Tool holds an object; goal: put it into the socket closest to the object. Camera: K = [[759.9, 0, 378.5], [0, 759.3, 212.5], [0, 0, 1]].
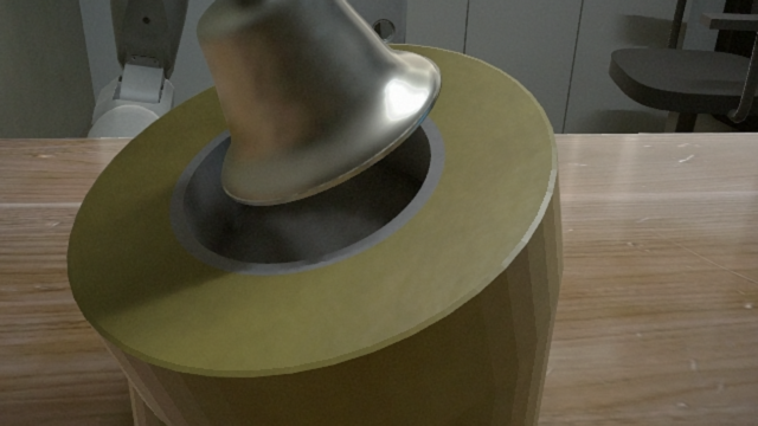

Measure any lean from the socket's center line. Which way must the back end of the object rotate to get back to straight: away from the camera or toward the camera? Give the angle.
Toward the camera, 10°
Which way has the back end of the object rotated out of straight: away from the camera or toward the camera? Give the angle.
Away from the camera, 10°
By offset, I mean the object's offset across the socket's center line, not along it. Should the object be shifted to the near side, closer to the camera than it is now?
Yes
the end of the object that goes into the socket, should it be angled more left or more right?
left
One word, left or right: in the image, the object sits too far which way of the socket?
right
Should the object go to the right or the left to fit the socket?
It should go to the left.
